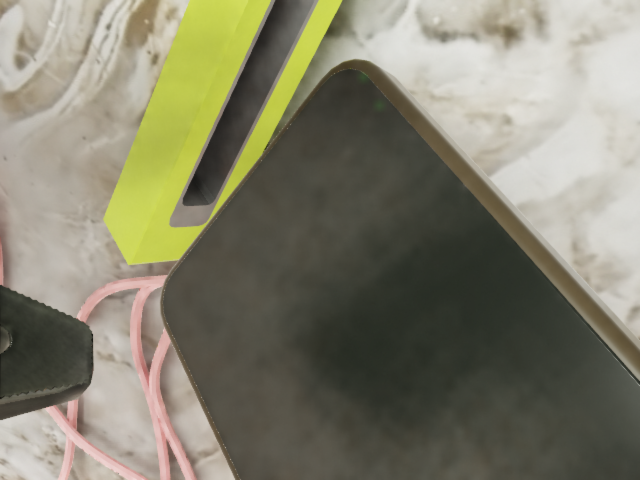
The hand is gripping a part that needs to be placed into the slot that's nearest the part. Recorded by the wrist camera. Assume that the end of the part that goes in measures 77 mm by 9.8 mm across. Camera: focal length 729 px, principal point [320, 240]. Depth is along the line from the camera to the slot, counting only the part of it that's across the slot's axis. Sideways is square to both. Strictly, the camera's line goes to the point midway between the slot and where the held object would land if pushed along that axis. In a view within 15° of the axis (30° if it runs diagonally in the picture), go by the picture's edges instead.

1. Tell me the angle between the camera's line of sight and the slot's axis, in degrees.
49
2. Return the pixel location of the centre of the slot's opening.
[251, 91]
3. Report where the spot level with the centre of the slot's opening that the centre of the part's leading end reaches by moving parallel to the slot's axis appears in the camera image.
[198, 105]
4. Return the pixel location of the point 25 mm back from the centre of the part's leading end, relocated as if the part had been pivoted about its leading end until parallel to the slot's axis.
[312, 260]
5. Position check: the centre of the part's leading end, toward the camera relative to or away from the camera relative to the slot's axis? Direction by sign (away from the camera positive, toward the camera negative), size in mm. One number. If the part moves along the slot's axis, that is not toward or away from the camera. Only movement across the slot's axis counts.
-7.6
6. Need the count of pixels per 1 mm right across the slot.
4.0
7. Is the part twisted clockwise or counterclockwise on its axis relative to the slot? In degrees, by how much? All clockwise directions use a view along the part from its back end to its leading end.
14° clockwise
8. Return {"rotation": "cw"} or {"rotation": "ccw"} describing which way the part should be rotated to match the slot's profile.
{"rotation": "ccw"}
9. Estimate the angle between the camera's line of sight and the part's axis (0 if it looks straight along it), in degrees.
50
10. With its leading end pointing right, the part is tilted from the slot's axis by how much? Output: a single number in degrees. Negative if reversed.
2
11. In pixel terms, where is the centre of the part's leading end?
[254, 181]
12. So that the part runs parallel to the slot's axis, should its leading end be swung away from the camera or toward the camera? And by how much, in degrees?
5° toward
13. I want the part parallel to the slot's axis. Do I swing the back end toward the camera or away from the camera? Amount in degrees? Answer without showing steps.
5° away
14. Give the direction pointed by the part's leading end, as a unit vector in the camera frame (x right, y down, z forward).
[-0.47, -0.69, 0.55]
